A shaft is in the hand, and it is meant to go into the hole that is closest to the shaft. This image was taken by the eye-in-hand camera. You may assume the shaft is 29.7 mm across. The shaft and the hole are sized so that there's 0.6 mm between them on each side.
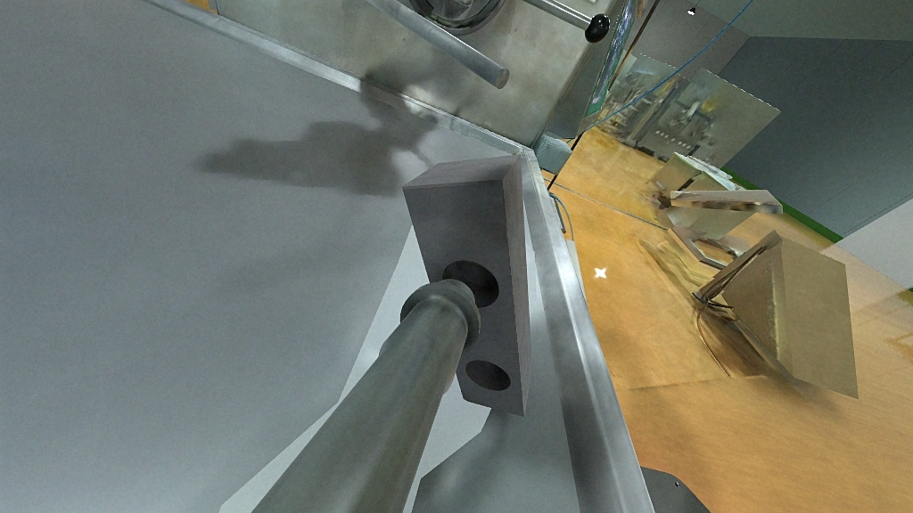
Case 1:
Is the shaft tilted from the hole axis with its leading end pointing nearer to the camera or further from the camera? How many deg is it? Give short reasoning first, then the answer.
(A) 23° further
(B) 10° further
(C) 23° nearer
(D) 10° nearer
If it were straight, the shaft would be seen about 49° from end-on
It's seen about 26° from end-on
Its rear end leans 49 - 26 = 23° nearer to the camera, so its leading end points further from the camera
=> A

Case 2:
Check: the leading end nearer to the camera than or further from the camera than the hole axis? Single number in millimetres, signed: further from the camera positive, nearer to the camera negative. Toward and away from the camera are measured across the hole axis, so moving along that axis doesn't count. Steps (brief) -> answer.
Leading end at x=452, y=300, hole at x=469, y=285
Gap along the axis ≈ 20.3 mm
Pushed straight in, it lands at x=466, y=274
Its miss has a component of 8.4 px nearer to the camera
Scale that way ≈ 1.43 px/mm
Offset = 8.4 / 1.43 = 5.9 mm
=> -5.9

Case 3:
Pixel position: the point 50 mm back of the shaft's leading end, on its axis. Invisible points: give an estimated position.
x=412, y=373

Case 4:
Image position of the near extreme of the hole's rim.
x=480, y=265

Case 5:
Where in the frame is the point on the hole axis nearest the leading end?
x=455, y=312

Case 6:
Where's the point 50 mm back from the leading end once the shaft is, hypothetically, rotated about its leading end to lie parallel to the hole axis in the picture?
x=390, y=410
